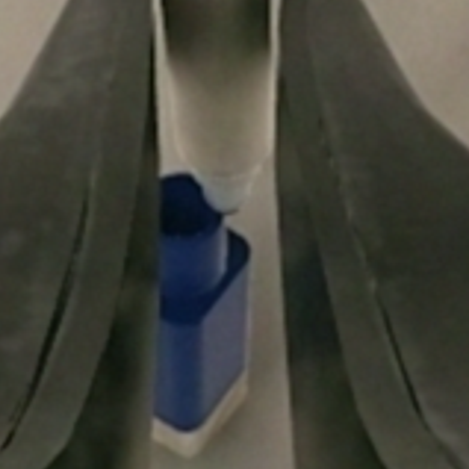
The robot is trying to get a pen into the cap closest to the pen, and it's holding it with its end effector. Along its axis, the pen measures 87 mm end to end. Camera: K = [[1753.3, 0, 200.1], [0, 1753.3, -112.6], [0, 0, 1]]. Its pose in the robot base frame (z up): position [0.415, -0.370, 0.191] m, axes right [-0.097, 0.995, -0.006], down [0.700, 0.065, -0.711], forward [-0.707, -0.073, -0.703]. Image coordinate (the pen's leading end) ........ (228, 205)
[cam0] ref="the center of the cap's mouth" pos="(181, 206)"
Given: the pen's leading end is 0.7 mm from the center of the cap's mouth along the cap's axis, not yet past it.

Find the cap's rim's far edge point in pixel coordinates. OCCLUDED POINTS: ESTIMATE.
(181, 176)
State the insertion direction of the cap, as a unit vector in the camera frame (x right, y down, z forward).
[0.01, 0.71, 0.70]
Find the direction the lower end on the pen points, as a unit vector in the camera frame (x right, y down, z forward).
[0.04, 0.57, 0.82]
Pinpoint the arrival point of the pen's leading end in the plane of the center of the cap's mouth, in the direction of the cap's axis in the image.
(228, 209)
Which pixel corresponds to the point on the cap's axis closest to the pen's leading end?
(181, 202)
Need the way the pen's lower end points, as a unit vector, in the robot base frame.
[-0.18, 0.02, -0.98]
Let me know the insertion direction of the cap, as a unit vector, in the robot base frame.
[0.00, 0.00, -1.00]
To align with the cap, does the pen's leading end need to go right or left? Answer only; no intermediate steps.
Left
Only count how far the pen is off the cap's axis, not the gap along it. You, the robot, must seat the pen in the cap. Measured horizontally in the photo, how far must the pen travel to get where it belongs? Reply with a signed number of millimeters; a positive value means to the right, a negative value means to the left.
-4.8 mm
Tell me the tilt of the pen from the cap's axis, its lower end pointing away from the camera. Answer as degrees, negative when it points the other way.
10
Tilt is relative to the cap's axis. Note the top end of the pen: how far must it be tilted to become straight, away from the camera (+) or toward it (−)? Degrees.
10°
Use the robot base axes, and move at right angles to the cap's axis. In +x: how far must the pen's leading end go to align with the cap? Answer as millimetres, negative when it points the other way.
0.1
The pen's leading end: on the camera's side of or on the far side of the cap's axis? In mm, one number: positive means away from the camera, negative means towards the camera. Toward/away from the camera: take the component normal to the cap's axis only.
-0.4
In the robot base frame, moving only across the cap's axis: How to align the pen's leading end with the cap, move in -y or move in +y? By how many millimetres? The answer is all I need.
-y, 4.8 mm
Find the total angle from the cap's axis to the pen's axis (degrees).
10°
